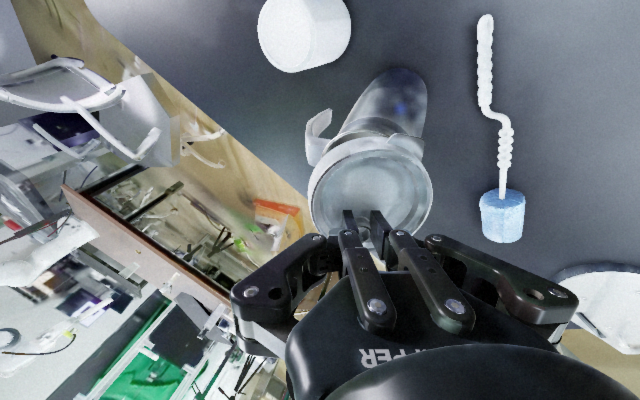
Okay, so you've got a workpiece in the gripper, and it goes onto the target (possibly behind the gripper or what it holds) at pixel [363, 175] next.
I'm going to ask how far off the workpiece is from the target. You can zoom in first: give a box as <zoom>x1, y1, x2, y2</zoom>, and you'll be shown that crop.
<zoom>300, 50, 540, 290</zoom>
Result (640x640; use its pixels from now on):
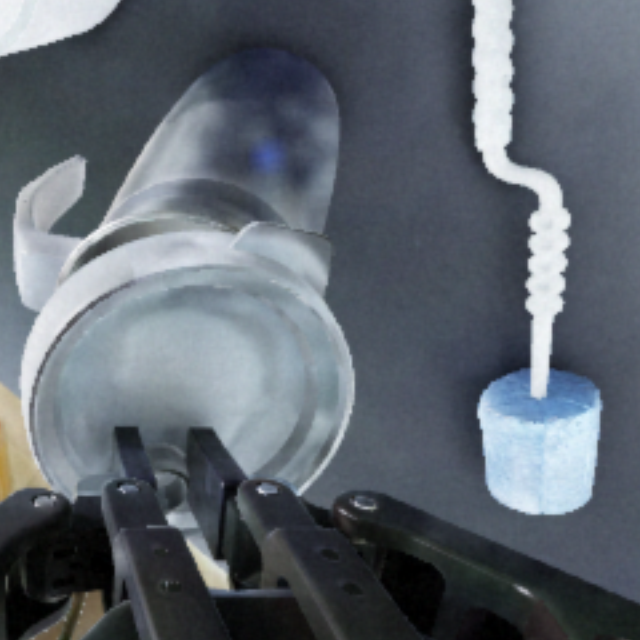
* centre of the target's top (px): [169, 335]
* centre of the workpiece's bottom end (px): [175, 385]
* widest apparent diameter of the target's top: 258 px
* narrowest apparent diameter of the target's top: 215 px
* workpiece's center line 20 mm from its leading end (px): [188, 419]
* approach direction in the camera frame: [0.36, -0.61, 0.71]
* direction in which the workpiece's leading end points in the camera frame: [0.01, -0.49, 0.87]
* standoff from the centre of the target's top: 20.6 mm
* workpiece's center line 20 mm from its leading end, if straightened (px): [159, 427]
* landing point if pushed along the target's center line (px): [188, 348]

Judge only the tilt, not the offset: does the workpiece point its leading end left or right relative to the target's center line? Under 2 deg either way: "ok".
left

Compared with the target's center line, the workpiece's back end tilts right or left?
right

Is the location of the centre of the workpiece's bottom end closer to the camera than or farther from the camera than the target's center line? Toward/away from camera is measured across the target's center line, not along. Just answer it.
farther

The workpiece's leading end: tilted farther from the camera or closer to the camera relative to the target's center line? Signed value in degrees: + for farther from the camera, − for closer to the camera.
15
